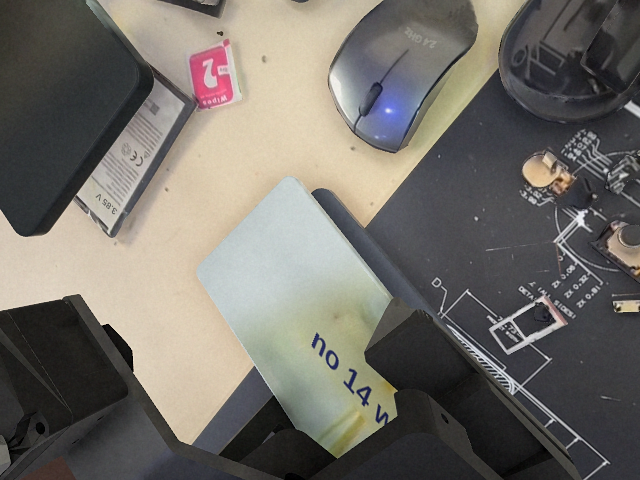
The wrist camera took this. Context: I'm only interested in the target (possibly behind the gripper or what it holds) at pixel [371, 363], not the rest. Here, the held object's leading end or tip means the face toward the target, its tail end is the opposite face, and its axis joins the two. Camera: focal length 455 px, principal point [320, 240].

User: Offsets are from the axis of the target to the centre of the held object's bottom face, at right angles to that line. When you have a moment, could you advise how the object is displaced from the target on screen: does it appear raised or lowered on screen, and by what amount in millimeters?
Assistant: Raised, 5.4 mm
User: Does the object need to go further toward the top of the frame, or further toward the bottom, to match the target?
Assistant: Further toward the bottom
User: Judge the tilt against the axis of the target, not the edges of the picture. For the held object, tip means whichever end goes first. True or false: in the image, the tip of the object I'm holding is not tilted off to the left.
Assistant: True
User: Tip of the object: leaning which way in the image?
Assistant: Right
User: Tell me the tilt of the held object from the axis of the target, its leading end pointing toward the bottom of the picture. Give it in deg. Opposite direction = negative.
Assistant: 5.8
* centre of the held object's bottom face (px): [345, 361]
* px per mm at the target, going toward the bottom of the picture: 2.0
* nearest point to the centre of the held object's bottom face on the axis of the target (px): [362, 375]
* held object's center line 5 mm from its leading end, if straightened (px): [342, 364]
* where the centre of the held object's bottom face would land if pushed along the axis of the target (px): [355, 350]
